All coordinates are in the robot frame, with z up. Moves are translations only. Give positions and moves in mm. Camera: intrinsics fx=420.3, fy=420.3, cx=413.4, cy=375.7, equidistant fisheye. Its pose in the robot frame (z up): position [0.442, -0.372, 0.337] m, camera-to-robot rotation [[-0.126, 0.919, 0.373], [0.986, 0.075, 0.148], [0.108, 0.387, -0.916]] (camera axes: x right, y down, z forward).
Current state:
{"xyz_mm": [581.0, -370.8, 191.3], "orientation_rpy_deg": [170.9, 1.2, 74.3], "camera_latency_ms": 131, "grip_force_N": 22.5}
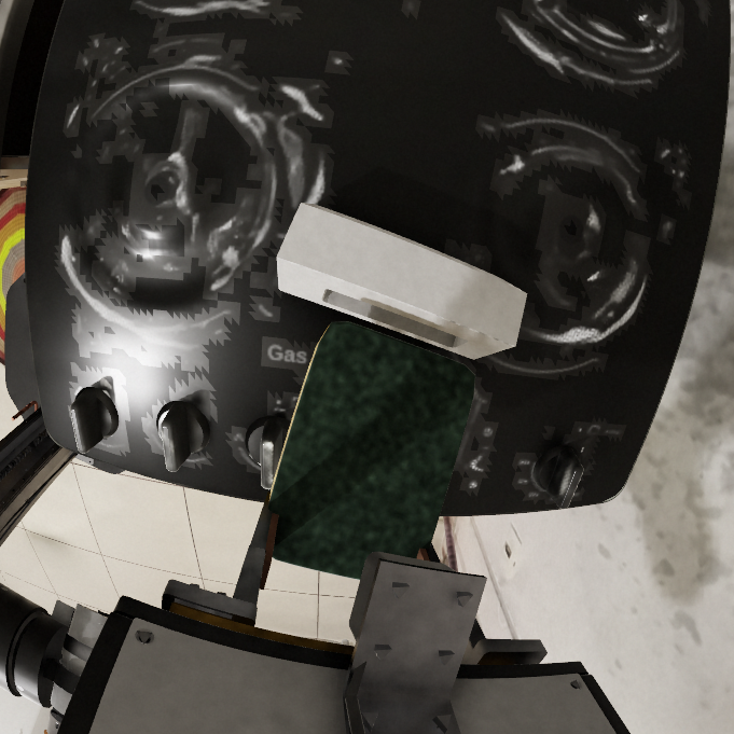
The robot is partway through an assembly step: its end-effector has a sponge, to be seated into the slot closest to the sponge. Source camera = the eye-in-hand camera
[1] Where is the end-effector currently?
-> [581.0, -370.8, 191.3]
